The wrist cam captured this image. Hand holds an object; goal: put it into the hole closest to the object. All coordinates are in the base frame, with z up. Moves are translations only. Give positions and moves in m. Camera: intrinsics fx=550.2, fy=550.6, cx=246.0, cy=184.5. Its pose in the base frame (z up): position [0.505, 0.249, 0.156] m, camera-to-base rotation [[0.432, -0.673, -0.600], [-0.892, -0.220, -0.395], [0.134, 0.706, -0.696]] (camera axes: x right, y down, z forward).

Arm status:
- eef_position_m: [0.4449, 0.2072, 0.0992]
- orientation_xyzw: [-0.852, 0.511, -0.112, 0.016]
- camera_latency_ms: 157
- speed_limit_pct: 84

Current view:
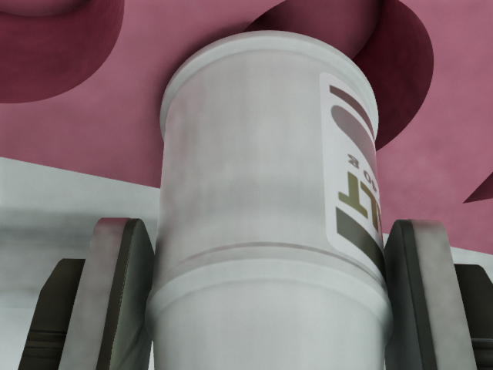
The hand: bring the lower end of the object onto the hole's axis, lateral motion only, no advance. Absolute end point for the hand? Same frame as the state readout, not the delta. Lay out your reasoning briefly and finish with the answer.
Now at [0.4449, 0.2072, 0.0992]
Move by [0.0088, -0.0103, 0.0000]
x: 0.4449 + 0.0088 = 0.4537
y: 0.2072 - 0.0103 = 0.1969
z: 0.0992 + 0.0000 = 0.0992
Answer: [0.4537, 0.1969, 0.0992]
